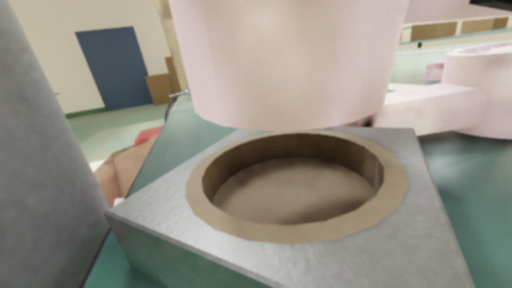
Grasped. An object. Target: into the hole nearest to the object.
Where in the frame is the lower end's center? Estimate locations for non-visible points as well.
(283, 94)
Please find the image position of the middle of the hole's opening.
(286, 162)
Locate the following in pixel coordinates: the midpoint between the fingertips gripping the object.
(440, 2)
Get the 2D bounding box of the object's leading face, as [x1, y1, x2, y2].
[193, 76, 383, 131]
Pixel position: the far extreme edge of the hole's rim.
(284, 133)
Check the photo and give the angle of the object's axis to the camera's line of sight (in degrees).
75 degrees
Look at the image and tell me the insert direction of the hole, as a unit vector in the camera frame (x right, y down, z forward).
[0.14, 0.92, 0.37]
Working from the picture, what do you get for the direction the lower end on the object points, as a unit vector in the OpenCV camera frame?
[0.07, 0.88, 0.47]
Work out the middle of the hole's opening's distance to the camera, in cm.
8.2 cm
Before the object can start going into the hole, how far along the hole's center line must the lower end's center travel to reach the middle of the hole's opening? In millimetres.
26.2 mm
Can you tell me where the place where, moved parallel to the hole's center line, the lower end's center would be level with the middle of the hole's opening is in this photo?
(289, 162)
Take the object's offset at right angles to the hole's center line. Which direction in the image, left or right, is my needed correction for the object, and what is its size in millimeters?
Left, 1.2 mm
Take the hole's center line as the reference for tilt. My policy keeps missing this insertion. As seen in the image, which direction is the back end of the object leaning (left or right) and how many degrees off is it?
Right, 4 degrees
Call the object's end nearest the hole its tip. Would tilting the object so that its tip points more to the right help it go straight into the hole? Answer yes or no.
yes
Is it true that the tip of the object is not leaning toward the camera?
Yes
